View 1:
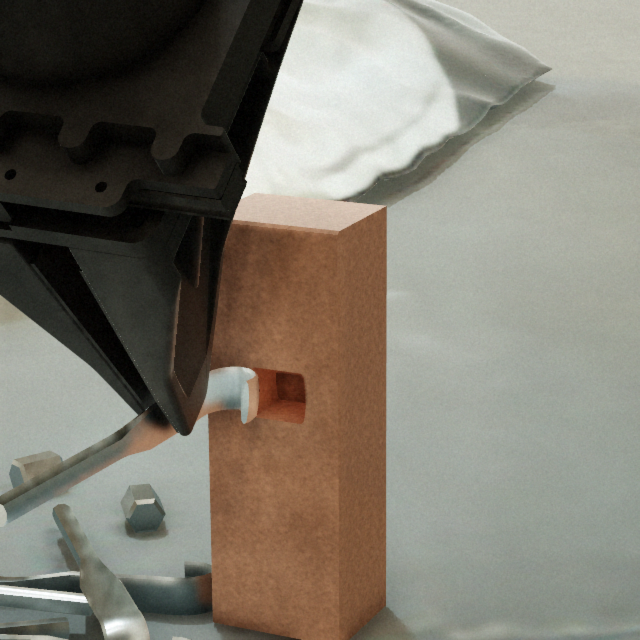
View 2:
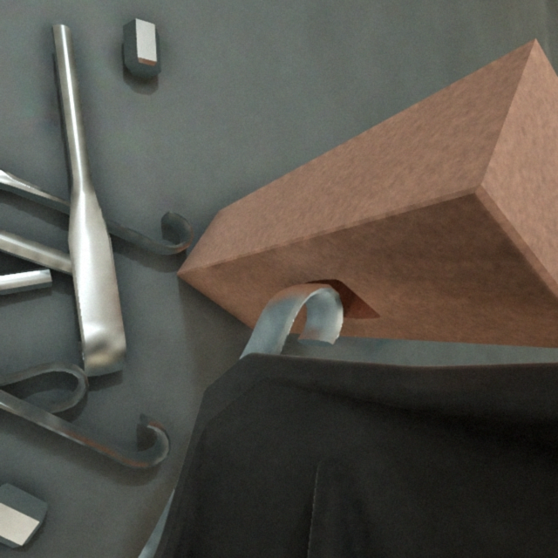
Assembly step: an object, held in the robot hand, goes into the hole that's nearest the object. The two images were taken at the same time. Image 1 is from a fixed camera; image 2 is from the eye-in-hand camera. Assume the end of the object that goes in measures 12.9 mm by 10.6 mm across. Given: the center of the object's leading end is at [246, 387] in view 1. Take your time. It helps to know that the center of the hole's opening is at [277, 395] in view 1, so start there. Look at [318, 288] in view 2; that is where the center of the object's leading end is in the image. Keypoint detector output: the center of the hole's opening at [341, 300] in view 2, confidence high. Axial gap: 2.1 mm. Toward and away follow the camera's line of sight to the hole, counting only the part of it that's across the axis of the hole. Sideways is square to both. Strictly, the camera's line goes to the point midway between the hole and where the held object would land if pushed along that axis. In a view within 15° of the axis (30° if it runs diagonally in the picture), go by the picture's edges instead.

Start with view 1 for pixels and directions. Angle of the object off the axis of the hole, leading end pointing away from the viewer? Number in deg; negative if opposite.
1
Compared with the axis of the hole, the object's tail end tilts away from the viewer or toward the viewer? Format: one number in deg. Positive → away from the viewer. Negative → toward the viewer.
-1
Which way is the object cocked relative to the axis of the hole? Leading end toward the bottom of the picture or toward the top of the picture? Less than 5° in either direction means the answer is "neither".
neither
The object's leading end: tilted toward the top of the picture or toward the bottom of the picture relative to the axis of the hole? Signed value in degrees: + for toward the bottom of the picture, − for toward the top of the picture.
1
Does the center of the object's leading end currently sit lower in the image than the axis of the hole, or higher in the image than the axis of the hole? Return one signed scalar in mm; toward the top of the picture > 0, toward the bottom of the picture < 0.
5.5
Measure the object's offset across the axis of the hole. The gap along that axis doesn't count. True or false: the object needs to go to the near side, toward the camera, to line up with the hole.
True
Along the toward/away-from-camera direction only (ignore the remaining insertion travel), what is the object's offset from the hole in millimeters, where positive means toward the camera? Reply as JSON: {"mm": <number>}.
{"mm": -4.9}
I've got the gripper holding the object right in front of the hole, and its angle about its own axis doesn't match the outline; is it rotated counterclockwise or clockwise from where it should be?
It's rotated 3° clockwise from where it should be.
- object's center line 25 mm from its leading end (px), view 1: [195, 416]
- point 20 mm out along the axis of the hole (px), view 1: [238, 421]
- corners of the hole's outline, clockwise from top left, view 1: [248, 366], [305, 374], [305, 424], [249, 416]
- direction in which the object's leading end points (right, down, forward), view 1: [0.43, -0.23, 0.87]
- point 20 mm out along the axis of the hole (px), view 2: [300, 385]
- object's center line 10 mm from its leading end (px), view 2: [297, 331]
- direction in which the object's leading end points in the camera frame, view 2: [0.44, -0.81, 0.39]
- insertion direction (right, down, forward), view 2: [0.45, -0.81, 0.37]
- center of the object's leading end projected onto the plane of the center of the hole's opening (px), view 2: [323, 280]
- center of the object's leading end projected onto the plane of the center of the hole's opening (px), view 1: [250, 385]
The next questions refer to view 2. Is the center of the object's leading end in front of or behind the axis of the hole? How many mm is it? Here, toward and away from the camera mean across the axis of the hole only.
5.2 mm in front
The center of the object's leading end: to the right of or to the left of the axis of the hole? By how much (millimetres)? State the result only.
5.2 mm left
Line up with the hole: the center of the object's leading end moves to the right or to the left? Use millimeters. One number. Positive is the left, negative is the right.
-5.2
